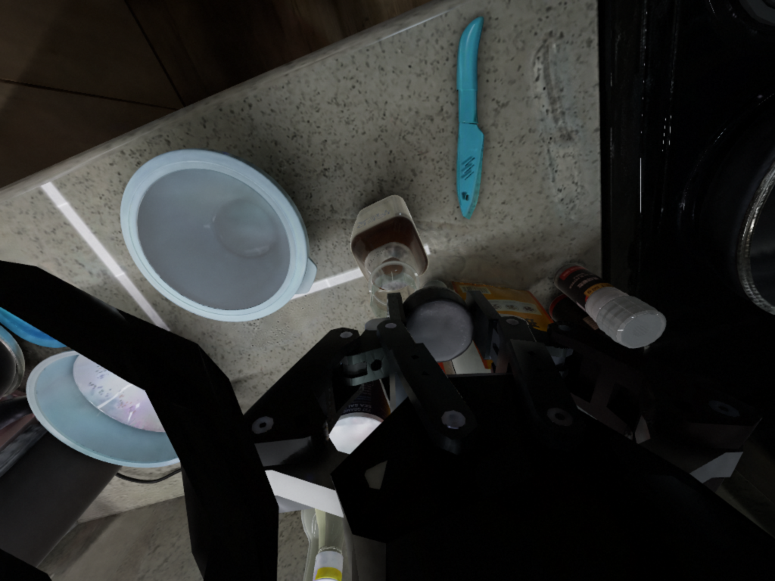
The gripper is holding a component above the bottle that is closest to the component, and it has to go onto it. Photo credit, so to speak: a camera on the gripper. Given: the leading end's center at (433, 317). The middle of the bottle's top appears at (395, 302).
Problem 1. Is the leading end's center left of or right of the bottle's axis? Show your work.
Leading end at (433, 317), bottle at (395, 302)
Gap along the axis ≈ 31.3 mm
Pushed straight on, it lands at (425, 293)
Its miss has a component of 31.2 px right
Scale that way ≈ 1.49 px/mm
Offset = 31.2 / 1.49 = 20.9 mm
=> right
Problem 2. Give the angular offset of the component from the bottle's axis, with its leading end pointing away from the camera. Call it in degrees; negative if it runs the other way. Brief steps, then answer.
Leading end at (433, 317)
10 mm back along its center line: (436, 325)
If it were straight, that would be at (436, 327)
The difference has a component of 1.5 px closer to the camera
At about 1.53 px/mm, that's 1.5 / 1.53 = 1.0 mm
Its back end leans asin(1.0 / 10) = 6° that way, so its leading end points farther from the camera
=> 6
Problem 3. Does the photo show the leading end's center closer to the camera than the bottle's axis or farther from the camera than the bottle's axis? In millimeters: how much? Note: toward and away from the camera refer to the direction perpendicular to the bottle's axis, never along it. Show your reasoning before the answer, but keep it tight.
Leading end at (433, 317), bottle at (395, 302)
Gap along the axis ≈ 31.3 mm
Pushed straight on, it lands at (425, 293)
Its miss has a component of 3.3 px closer to the camera
Scale that way ≈ 1.31 px/mm
Offset = 3.3 / 1.31 = 2.5 mm
=> 2.5 mm closer
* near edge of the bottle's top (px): (390, 279)
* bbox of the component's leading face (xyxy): [398, 285, 467, 347]
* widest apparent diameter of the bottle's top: 51 px
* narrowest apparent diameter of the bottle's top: 44 px
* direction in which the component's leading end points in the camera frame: [-0.03, -0.35, 0.94]
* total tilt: 6°
